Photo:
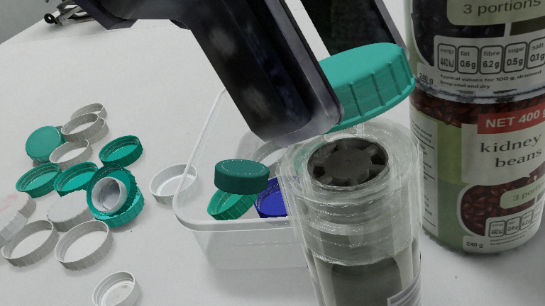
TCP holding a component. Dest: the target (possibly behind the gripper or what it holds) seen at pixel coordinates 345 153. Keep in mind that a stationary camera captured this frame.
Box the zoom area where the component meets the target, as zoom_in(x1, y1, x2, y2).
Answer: zoom_in(190, 0, 480, 290)
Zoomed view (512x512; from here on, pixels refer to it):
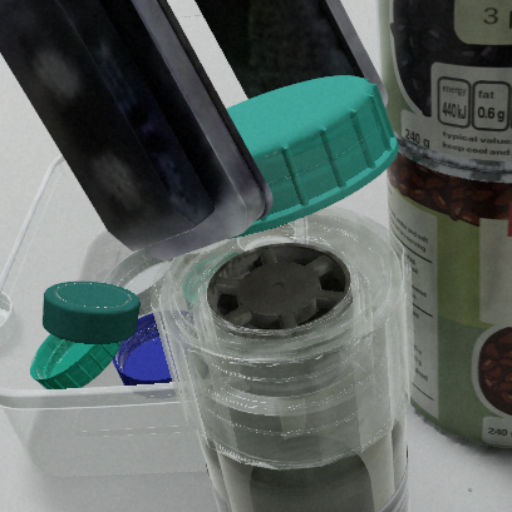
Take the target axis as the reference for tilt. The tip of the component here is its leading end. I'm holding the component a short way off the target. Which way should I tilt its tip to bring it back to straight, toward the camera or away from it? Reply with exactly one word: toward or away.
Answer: away
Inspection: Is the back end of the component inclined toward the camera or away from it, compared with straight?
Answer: The back end is inclined 14.1° away from the camera.
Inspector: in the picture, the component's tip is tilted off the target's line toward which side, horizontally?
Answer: Right
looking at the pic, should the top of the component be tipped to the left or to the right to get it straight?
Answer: right
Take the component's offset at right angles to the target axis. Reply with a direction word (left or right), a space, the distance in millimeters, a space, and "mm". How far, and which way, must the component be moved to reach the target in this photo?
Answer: left 2.3 mm
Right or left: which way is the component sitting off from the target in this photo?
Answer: right
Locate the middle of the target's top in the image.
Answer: (275, 272)
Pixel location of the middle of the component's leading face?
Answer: (275, 184)
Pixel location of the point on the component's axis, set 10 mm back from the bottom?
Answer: (255, 129)
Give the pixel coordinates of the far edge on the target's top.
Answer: (265, 203)
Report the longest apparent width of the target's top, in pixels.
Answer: 264 px
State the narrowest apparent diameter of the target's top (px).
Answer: 159 px
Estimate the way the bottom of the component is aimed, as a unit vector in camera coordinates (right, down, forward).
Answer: [0.38, 0.86, 0.33]
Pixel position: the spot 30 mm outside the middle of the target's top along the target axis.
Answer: (251, 125)
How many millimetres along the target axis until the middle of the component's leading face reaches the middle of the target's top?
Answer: 19.0 mm
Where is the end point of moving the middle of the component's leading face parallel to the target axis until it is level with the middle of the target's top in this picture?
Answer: (288, 273)
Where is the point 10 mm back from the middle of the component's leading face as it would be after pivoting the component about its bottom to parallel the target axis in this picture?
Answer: (267, 131)
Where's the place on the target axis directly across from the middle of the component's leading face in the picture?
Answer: (261, 183)
